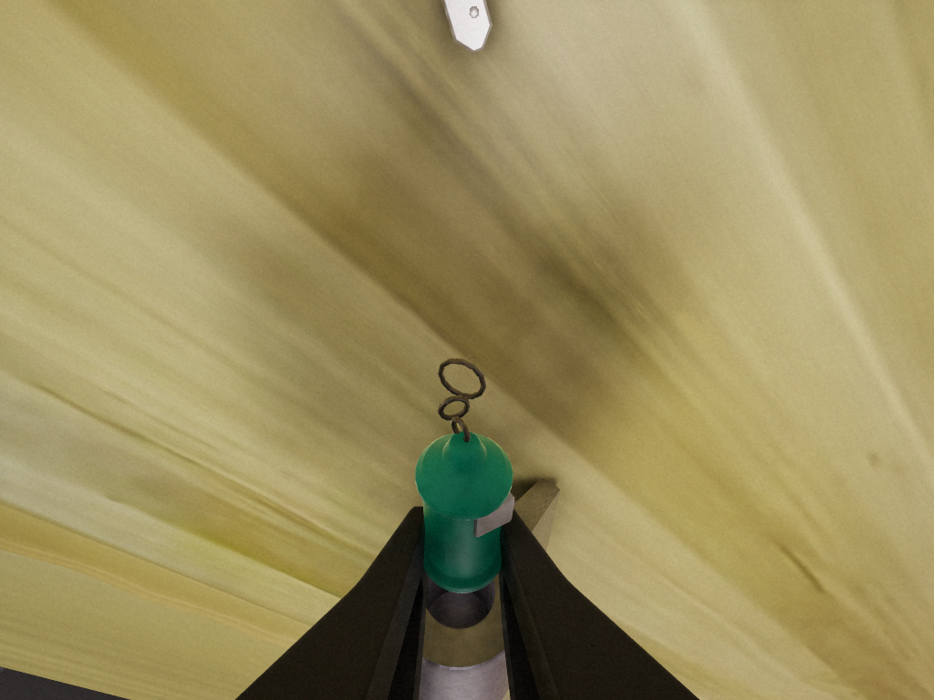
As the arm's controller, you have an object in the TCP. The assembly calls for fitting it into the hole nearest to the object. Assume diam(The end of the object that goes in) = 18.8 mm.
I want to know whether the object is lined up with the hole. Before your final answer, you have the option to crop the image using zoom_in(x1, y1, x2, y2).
zoom_in(180, 200, 680, 700)
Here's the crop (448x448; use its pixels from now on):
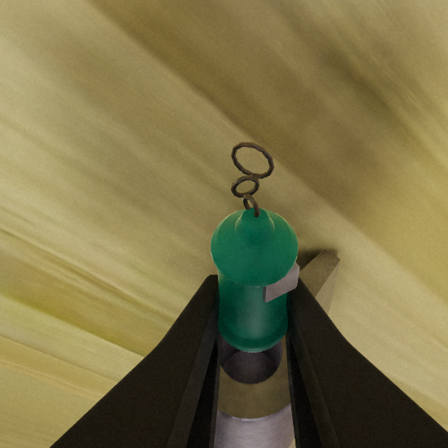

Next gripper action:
Tilt the object's tail end 6° further from the camera, pivoting on its leading end. Shift the object 0.9 cm further from the camera. Then push it straight in.
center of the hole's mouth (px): x=250, y=349
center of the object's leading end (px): x=252, y=313
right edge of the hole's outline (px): x=282, y=350
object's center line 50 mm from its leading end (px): x=255, y=179
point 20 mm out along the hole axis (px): x=251, y=314
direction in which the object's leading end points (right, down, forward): [-0.02, 0.76, 0.65]
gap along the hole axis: 3.5 cm
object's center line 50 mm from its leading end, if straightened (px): x=257, y=160
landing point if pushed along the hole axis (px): x=250, y=378
